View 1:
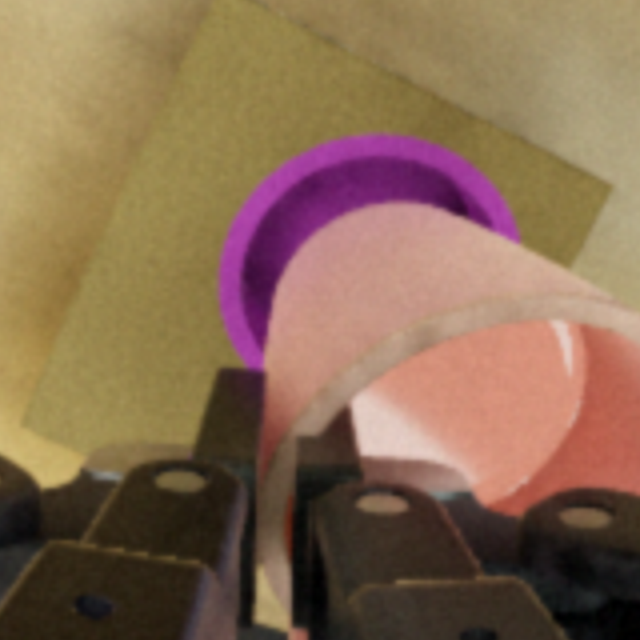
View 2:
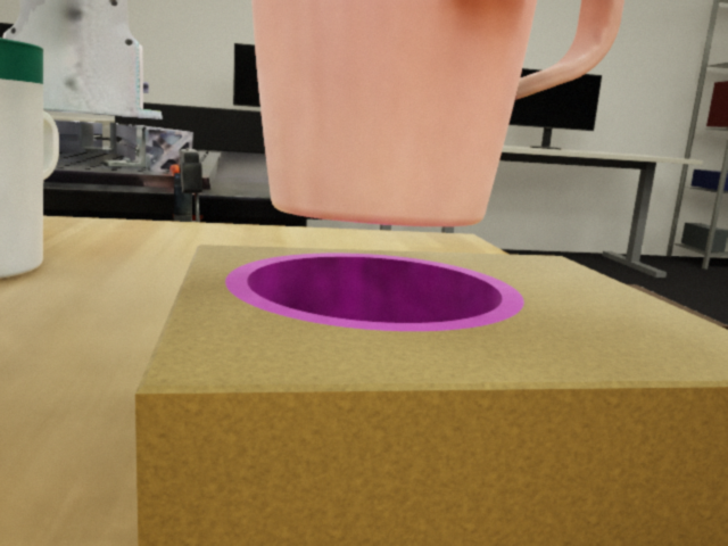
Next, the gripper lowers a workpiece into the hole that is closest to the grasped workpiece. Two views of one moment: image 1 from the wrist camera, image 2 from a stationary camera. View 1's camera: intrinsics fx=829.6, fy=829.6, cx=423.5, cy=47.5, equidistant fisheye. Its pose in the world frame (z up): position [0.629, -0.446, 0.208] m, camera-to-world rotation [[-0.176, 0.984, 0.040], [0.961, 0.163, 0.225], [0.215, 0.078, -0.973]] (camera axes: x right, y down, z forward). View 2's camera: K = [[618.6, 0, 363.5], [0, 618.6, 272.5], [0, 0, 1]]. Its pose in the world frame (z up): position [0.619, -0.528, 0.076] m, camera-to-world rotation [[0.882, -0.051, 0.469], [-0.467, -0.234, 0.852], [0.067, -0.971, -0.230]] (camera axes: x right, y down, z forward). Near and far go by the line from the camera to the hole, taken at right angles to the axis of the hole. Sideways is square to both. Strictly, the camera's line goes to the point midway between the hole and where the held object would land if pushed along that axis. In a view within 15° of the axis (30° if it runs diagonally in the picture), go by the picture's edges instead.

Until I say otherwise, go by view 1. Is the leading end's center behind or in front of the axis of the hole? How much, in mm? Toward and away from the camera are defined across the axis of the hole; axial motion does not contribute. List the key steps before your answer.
View 1: leading end at (390, 312), hole at (375, 286)
View 2: leading end at (377, 215), hole at (374, 283)
Let g be the gap along the axis, d the offset away from view 1's camera, and s the offset to the right in view 1
s ≈ 0.6 mm
In view 1 it looks 5.9 mm out along the axis: 0.39 g + 0.92 d = 5.9
In view 2 it looks 15.4 mm out along the axis: 0.97 g + 0.22 d + 0.11 s = 15.4
Solving: g = 15.9 mm, d = -0.3 mm
Answer: 0.3 mm in front
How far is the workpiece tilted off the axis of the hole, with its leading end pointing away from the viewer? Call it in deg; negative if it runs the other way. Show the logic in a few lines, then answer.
If it were straight, the workpiece would be seen about 25° from end-on
It's seen about 28° from end-on
Its rear end leans 28 - 25 = 3° away from the viewer, so its leading end points toward the viewer
Answer: -3
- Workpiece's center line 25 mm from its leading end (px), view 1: (422, 370)
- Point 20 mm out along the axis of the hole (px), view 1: (391, 322)
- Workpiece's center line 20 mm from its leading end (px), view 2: (383, 124)
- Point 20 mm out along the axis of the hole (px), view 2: (380, 197)
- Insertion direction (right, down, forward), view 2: [-0.07, 0.97, 0.23]
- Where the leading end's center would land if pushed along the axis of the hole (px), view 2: (372, 283)
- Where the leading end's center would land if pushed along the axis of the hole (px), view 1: (377, 284)
